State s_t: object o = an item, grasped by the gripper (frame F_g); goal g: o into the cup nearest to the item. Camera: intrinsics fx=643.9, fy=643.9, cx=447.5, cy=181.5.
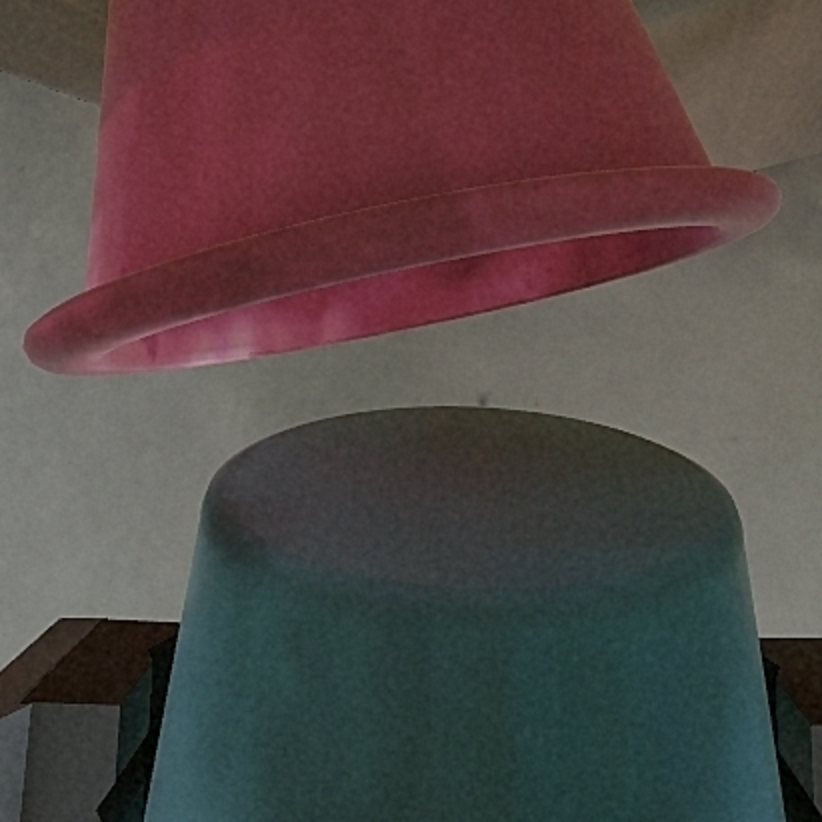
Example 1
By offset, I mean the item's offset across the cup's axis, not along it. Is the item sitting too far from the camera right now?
Yes
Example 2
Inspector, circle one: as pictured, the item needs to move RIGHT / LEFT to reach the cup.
Left
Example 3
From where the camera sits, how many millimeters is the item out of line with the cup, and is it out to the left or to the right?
1.3 mm, to the right
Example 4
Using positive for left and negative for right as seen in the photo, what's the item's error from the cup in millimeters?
-1.3 mm
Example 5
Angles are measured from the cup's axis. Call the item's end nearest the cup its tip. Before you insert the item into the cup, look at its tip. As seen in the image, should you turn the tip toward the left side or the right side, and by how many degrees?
The left side, 13 degrees
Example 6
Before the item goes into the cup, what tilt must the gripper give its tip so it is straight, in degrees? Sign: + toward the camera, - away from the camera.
-10°
